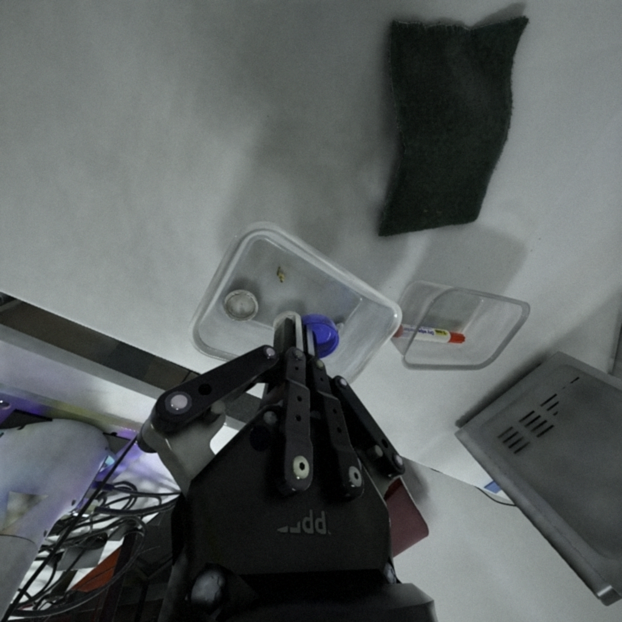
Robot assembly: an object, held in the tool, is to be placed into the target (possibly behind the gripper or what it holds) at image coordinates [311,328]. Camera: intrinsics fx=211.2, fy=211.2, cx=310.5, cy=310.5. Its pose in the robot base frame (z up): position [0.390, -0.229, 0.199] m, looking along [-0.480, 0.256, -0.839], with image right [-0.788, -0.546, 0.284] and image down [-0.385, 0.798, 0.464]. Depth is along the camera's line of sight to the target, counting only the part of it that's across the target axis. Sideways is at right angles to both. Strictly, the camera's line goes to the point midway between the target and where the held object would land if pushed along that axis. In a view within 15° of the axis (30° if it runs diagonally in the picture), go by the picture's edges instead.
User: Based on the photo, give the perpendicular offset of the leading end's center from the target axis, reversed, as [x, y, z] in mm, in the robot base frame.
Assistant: [-1.6, 0.2, 0.0]
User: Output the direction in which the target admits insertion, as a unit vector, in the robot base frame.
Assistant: [0.00, 0.00, -1.00]
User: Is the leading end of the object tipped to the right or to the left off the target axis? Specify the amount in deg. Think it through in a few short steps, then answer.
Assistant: Leading end at (312, 332)
10 mm back along its center line: (313, 341)
If it were straight, that would be at (316, 339)
The difference has a component of 3.1 px to the left
At about 1.27 px/mm, that's 3.1 / 1.27 = 2.4 mm
Its rear end leans asin(2.4 / 10) = 14° that way, so its leading end points to the right
Answer: 14° right
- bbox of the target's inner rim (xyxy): [183, 213, 407, 392]
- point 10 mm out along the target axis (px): (314, 335)
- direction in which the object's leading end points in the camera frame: [-0.07, -0.58, 0.81]
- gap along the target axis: 7.6 mm
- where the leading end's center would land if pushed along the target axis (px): (309, 328)
